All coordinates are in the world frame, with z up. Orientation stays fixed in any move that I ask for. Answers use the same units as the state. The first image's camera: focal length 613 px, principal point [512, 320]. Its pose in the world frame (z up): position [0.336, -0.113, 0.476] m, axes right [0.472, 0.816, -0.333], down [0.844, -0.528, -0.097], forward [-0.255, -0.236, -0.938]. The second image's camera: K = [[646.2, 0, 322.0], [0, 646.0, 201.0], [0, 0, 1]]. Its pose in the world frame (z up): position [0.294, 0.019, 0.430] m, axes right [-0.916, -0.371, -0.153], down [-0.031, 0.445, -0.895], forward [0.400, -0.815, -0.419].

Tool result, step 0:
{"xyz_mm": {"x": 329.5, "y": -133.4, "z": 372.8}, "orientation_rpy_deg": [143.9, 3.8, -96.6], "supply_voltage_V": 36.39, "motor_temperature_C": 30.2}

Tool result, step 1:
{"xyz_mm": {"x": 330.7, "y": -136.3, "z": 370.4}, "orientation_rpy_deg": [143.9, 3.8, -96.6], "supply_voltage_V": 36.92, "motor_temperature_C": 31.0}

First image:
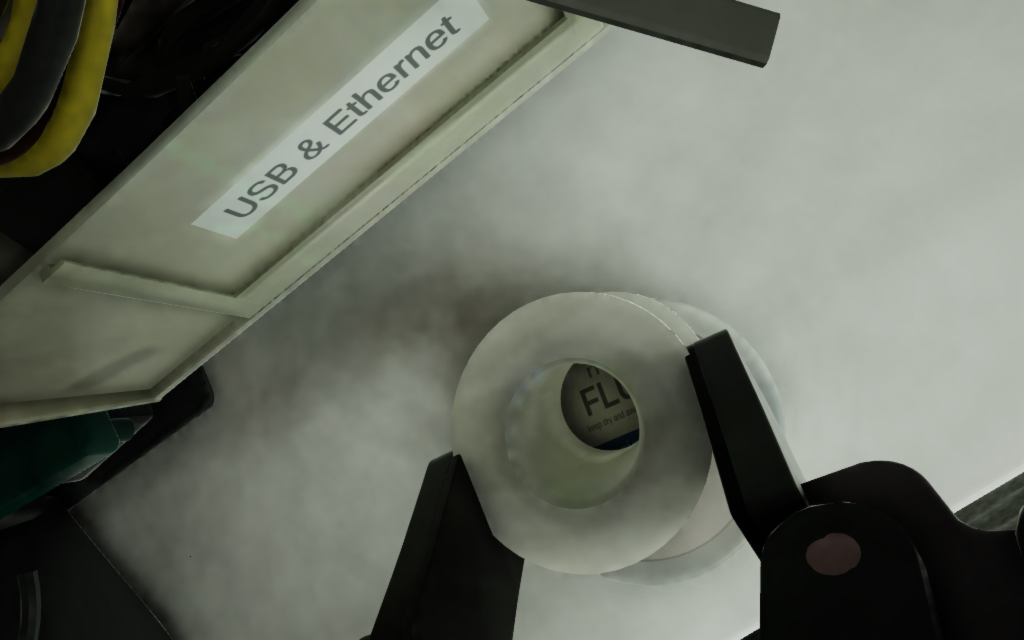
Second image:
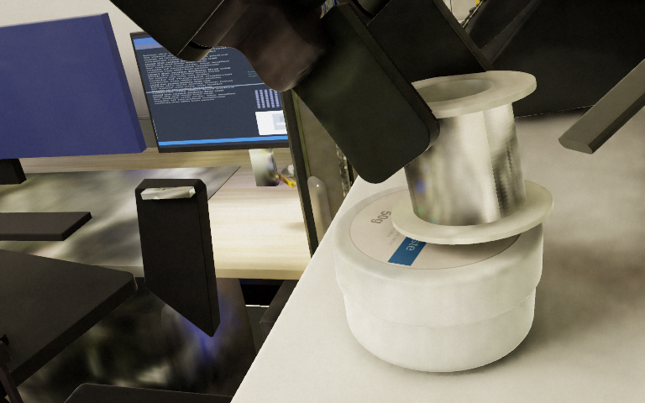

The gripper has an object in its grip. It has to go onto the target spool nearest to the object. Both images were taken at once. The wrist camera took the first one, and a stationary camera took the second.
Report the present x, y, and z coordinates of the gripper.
{"x": 330.7, "y": -136.3, "z": 370.4}

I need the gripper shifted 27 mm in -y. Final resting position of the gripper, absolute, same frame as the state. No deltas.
{"x": 330.7, "y": -163.3, "z": 370.4}

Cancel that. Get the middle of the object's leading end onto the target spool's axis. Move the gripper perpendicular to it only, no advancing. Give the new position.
{"x": 340.6, "y": -135.7, "z": 370.4}

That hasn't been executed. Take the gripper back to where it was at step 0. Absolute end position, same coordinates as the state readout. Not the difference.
{"x": 329.5, "y": -133.4, "z": 372.8}
